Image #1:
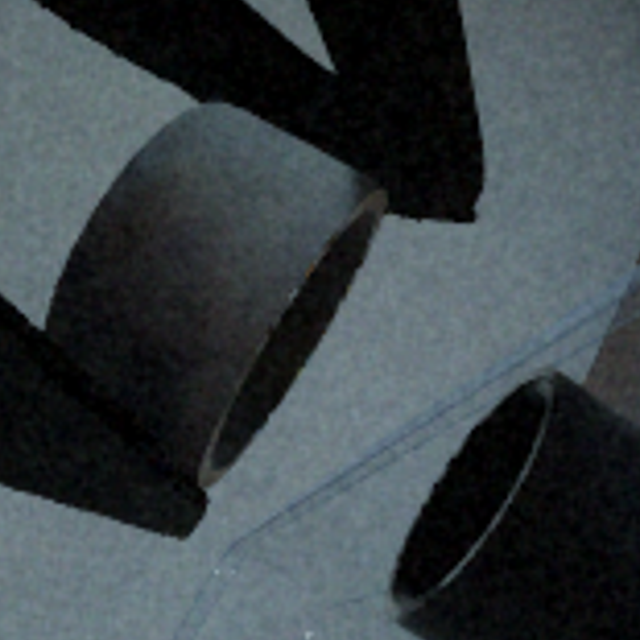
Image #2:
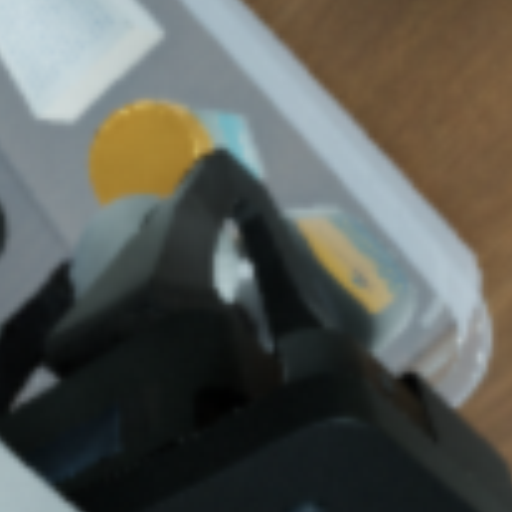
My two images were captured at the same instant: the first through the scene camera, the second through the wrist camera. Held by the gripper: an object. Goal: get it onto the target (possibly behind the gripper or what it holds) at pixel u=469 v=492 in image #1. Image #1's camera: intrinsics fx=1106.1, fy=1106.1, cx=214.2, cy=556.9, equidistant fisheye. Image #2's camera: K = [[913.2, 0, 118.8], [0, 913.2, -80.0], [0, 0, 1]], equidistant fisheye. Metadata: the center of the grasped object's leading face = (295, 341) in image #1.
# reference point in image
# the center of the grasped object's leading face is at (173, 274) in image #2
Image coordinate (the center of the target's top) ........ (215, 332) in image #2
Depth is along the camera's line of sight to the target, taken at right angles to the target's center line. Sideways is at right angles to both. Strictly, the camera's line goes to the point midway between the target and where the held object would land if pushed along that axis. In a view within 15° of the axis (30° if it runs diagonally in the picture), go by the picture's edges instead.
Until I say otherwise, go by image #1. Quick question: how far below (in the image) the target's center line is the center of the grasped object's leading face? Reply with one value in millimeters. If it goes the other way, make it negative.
-2.5
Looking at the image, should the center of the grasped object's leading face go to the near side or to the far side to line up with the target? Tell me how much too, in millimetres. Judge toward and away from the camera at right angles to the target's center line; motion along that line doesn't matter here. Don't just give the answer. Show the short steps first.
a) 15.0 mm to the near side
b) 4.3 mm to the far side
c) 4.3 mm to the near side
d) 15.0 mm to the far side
Image #1: leading end at (295, 341), target at (469, 492)
Image #2: leading end at (173, 274), target at (215, 332)
Let g be the gap along the axis, d the offset away from image #1's camera, and s the offset downward in image #1
s ≈ -2.5 mm
In image #1 it looks 19.0 mm out along the axis: 0.97 g + 0.26 d = 19.0
In image #2 it looks -14.8 mm across the axis (down is positive): -1.0 d - 0.06 s = -14.8
Solving: g = 15.6 mm, d = 15.0 mm
So: a
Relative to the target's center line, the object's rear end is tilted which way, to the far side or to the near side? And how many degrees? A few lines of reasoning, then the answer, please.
If it were straight, the object would be seen about 87° from end-on
It's seen about 98° from end-on
Its rear end leans 98 - 87 = 11° to the far side, so its leading end points to the near side
So: far side, 11°
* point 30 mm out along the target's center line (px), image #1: (115, 269)
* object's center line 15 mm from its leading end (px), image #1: (148, 253)
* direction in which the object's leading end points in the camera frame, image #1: [0.84, 0.54, -0.10]
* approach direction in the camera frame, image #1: [0.85, 0.52, 0.10]
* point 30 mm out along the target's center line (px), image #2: (153, 356)
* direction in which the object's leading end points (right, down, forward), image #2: [0.55, 0.40, 0.74]
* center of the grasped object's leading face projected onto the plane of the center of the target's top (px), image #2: (204, 267)
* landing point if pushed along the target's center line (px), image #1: (449, 440)
